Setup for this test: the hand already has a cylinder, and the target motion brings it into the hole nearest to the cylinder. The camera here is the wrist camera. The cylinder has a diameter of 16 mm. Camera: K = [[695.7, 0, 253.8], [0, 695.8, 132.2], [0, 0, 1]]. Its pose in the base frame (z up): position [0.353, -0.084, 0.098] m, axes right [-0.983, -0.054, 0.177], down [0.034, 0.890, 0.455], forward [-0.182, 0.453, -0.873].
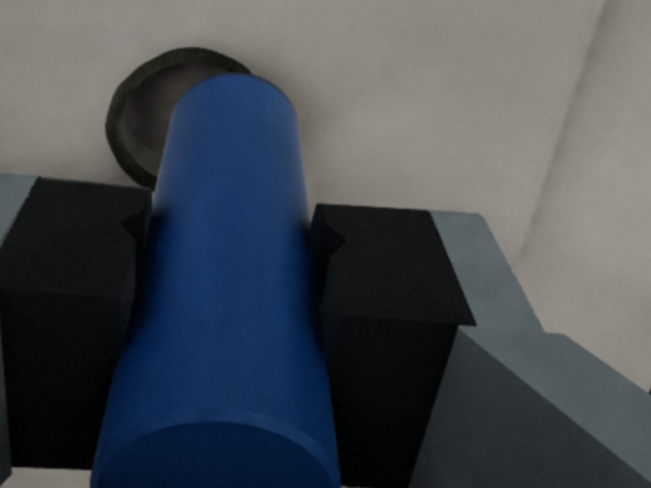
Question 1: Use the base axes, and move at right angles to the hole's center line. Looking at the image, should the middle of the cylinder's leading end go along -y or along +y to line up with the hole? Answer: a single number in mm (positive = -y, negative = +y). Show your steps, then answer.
Move right ≈ -5.4 mm, along [-0.97, -0.26, 0.00]
Move farther from the camera ≈ 0.6 mm, along [-0.26, 0.97, 0.00]
y: -5.4 × -0.26 + 0.6 × 0.97 = 2.0 mm
Answer: -2.0

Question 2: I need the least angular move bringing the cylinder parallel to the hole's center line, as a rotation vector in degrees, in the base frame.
[2, -10, 0]

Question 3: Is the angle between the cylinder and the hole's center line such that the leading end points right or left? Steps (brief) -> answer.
Leading end at (234, 129)
30 mm back along its center line: (225, 294)
If it were straight, that would be at (287, 284)
The difference has a component of 61.9 px left
At about 11.52 px/mm, that's 61.9 / 11.52 = 5.4 mm
Its tail end leans asin(5.4 / 30) = 10° that way, so its leading end points right
Answer: right

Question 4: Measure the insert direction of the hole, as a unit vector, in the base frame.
[0.00, 0.00, -1.00]

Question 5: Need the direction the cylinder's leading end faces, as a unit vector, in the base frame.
[-0.18, -0.03, -0.98]

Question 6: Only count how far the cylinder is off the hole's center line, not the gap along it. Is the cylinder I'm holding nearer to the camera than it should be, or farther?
It's nearer than it should be.

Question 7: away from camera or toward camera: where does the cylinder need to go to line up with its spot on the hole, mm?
away from camera, 0.6 mm

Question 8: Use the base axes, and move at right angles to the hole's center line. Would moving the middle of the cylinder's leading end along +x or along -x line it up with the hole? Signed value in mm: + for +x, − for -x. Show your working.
Move right ≈ -5.4 mm, along [-0.97, -0.26, 0.00]
Move farther from the camera ≈ 0.6 mm, along [-0.26, 0.97, 0.00]
x: -5.4 × -0.97 + 0.6 × -0.26 = 5.1 mm
Answer: 5.1

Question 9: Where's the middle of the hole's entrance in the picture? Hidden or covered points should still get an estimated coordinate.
(189, 126)

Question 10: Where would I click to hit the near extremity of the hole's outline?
(171, 64)

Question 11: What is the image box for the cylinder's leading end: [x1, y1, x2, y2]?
[170, 70, 298, 182]

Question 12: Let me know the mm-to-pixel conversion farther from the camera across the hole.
6.8

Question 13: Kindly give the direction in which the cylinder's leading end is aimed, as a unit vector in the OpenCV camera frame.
[0.00, -0.48, 0.88]

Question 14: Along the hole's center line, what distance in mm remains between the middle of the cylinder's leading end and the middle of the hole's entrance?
5.2 mm

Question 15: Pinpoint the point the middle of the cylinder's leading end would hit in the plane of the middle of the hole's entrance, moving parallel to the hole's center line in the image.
(228, 111)
